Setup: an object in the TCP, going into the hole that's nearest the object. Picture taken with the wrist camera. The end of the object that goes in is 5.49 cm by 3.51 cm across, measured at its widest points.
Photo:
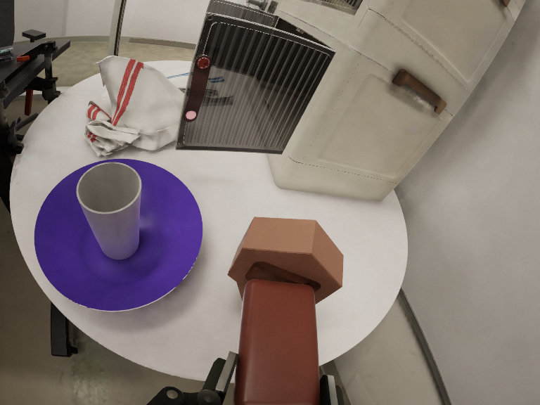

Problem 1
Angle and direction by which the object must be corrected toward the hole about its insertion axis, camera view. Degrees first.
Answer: 12° clockwise
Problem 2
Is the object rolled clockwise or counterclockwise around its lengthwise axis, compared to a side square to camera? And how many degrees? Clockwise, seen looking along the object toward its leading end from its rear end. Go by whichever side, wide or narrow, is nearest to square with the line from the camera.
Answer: clockwise, 11 deg
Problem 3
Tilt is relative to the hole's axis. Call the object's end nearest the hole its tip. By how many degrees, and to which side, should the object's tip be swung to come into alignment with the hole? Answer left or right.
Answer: 10 degrees, right
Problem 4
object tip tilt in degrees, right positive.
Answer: -10
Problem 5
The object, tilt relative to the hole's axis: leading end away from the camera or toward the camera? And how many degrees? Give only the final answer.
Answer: away, 1 deg
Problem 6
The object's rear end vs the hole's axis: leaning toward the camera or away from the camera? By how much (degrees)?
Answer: toward, 1 deg
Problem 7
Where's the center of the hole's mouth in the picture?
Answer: [282, 282]
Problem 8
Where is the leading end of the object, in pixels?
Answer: [277, 288]
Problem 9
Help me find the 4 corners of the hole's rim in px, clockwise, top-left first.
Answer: [257, 258], [325, 284], [302, 301], [242, 279]
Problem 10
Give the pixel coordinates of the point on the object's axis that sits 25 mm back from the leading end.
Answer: [277, 316]
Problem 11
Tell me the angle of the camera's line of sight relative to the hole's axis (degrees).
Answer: 61 deg
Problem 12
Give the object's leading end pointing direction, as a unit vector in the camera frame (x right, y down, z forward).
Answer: [0.04, -0.66, 0.75]
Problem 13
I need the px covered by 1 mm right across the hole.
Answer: 1.2
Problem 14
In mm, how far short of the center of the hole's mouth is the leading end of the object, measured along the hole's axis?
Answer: 7.6 mm
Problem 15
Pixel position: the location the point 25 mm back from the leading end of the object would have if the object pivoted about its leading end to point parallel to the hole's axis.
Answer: [271, 316]
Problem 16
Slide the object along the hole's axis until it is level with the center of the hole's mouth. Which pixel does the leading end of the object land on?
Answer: [279, 281]
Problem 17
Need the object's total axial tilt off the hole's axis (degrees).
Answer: 10 deg
